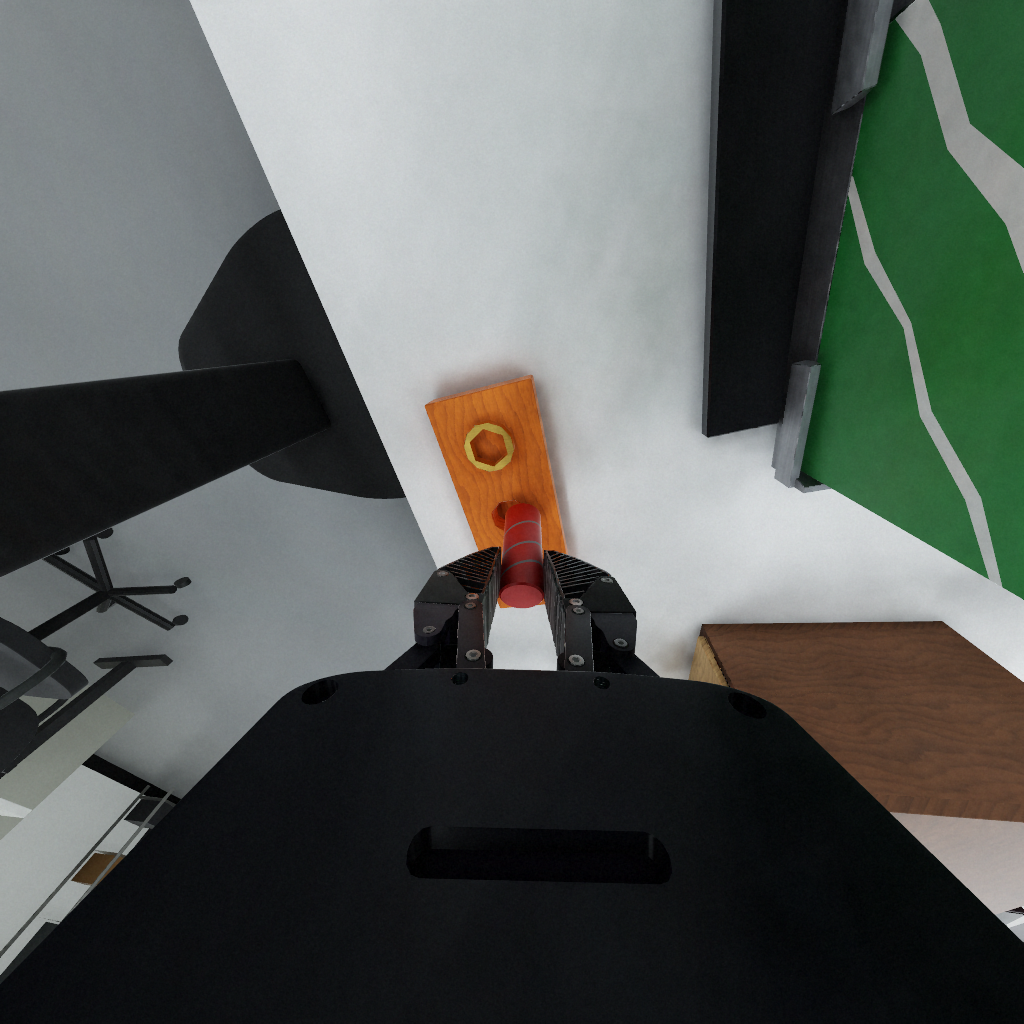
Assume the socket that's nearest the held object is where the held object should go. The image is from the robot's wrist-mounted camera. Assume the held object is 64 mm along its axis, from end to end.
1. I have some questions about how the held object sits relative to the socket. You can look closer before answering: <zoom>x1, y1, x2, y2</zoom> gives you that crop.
<zoom>420, 430, 610, 620</zoom>
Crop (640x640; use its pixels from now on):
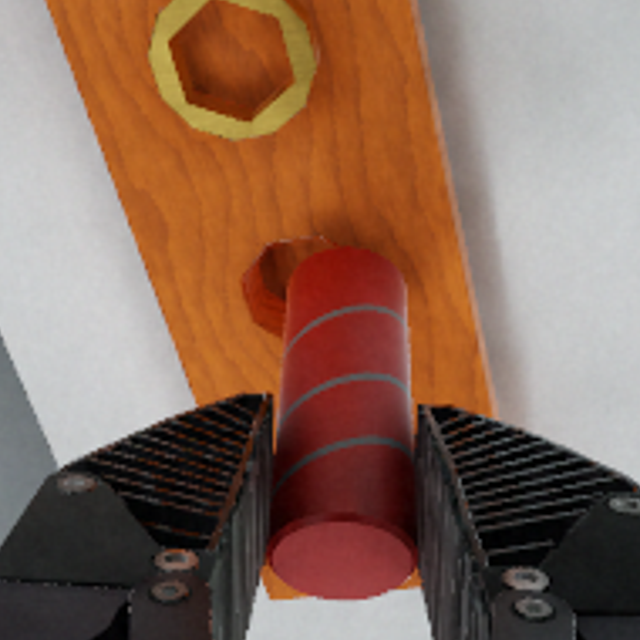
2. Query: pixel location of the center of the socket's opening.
(307, 294)
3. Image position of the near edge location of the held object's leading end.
(356, 244)
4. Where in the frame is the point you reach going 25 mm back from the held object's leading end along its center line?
(345, 379)
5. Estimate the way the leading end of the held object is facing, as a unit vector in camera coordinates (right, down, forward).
[0.04, -0.66, 0.75]
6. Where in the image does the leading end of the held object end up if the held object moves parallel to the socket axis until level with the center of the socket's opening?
(348, 277)
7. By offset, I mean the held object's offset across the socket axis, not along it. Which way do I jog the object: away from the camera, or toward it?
away
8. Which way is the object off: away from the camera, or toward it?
toward
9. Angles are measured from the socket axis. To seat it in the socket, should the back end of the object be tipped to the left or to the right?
left
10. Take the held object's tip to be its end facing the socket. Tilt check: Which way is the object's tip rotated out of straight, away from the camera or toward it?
The tip is rotated 10° toward the camera.
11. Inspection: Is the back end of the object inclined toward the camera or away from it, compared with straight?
The back end is inclined 10° away from the camera.
